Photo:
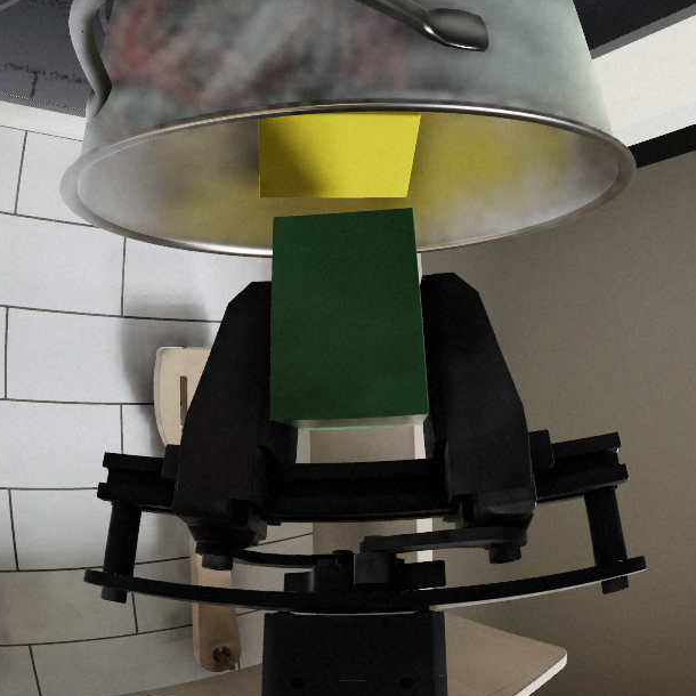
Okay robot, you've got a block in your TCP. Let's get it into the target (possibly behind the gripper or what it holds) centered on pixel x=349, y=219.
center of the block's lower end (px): (351, 248)
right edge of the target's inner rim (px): (597, 205)
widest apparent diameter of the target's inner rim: 548 px
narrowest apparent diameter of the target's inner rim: 142 px
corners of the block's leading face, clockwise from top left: (272, 216), (412, 207), (411, 272), (305, 279)
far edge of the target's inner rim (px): (350, 257)
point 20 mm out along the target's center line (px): (352, 311)
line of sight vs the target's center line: 78°
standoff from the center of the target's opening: 6.6 mm
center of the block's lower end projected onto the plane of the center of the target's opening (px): (350, 219)

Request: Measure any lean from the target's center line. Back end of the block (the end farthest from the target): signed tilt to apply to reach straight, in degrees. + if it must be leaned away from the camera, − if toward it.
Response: 12°

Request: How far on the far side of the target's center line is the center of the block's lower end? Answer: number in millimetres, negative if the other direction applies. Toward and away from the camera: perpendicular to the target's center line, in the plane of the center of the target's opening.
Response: 0.4

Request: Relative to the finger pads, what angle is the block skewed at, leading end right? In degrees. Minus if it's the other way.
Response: 0

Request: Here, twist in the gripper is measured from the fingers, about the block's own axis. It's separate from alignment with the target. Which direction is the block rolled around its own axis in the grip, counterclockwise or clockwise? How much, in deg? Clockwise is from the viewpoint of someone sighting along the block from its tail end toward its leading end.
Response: 0°

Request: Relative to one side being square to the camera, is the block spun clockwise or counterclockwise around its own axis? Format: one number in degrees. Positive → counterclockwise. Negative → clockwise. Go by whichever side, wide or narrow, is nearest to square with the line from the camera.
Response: 4
